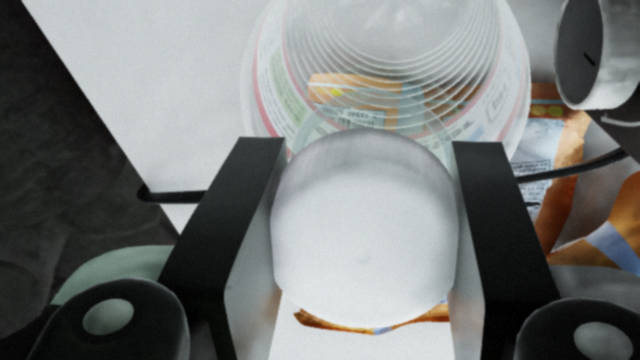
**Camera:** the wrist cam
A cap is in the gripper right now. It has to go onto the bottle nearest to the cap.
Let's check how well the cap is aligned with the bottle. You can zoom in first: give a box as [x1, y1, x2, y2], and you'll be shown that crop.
[210, 30, 540, 360]
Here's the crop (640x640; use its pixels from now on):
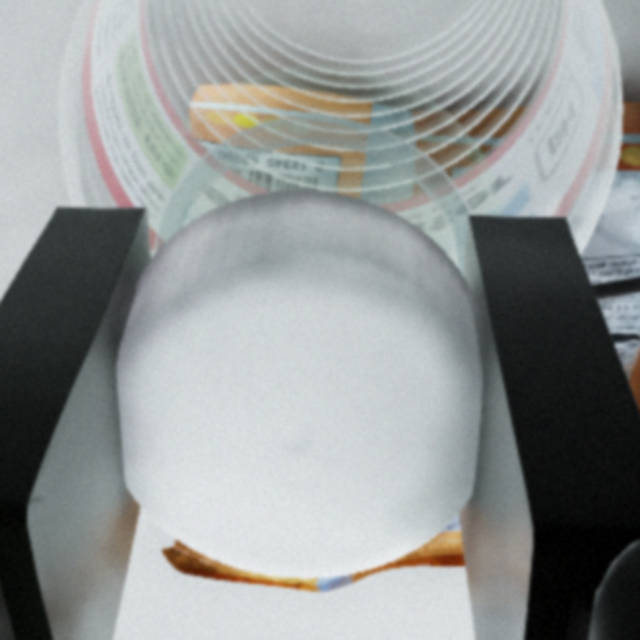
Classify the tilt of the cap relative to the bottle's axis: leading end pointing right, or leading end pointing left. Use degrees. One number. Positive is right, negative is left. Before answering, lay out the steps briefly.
Leading end at (300, 352)
10 mm back along its center line: (295, 430)
If it were straight, that would be at (290, 429)
The difference has a component of 5.5 px right
At about 14.59 px/mm, that's 5.5 / 14.59 = 0.4 mm
Its rear end leans asin(0.4 / 10) = 2° that way, so its leading end points left
So: -2
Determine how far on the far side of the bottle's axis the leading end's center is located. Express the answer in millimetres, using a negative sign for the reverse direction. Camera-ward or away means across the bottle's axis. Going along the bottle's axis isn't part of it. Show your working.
Leading end at (300, 352), bottle at (314, 277)
Gap along the axis ≈ 11.7 mm
Pushed straight on, it lands at (310, 280)
Its miss has a component of 3.7 px away from the camera
Scale that way ≈ 10.34 px/mm
Offset = 3.7 / 10.34 = 0.4 mm
So: 0.4
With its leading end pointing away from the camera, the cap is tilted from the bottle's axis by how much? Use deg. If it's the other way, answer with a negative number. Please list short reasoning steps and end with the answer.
Leading end at (300, 352)
10 mm back along its center line: (295, 430)
If it were straight, that would be at (290, 429)
The difference has a component of 0.7 px away from the camera
At about 11.85 px/mm, that's 0.7 / 11.85 = 0.1 mm
Its rear end leans asin(0.1 / 10) = 1° that way, so its leading end points towards the camera
So: -1
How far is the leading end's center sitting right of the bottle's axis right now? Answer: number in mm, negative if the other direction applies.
-0.4
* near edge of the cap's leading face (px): (321, 191)
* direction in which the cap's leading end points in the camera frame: [0.10, -0.49, 0.87]
